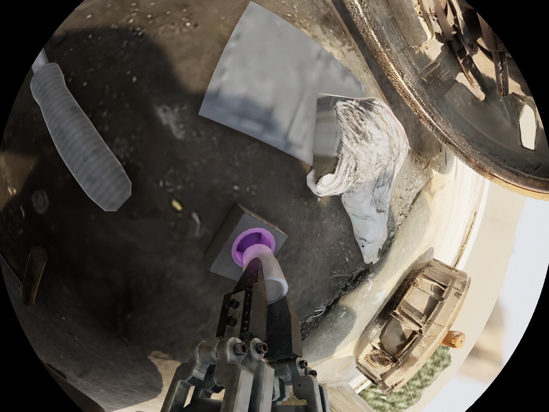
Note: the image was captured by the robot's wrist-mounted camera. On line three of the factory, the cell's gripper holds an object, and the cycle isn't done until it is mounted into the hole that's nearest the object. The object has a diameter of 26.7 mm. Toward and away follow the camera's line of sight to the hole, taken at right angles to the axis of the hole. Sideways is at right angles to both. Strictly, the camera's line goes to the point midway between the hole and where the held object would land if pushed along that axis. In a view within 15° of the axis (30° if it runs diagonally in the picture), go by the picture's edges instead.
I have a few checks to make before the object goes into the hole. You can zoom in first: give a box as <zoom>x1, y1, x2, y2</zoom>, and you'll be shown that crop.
<zoom>210, 190, 320, 300</zoom>
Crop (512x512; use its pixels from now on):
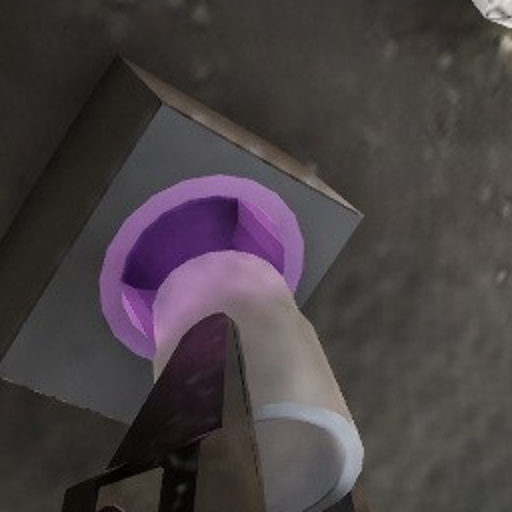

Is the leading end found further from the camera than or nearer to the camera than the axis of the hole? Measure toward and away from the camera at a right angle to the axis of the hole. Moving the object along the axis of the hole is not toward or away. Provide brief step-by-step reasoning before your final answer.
Leading end at (221, 308), hole at (205, 275)
Gap along the axis ≈ 6.9 mm
Pushed straight in, it lands at (207, 289)
Its miss has a component of 12.7 px further from the camera
Scale that way ≈ 4.55 px/mm
Offset = 12.7 / 4.55 = 2.8 mm
Final answer: Further
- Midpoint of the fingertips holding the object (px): (265, 372)
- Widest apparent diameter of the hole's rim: 173 px
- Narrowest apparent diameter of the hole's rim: 141 px
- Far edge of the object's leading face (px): (253, 352)
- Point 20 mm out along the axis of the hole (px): (248, 333)
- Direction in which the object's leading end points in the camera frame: [-0.24, -0.36, 0.90]
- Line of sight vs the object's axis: 37 degrees
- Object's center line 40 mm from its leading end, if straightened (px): (326, 447)
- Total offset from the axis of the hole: 3.0 mm
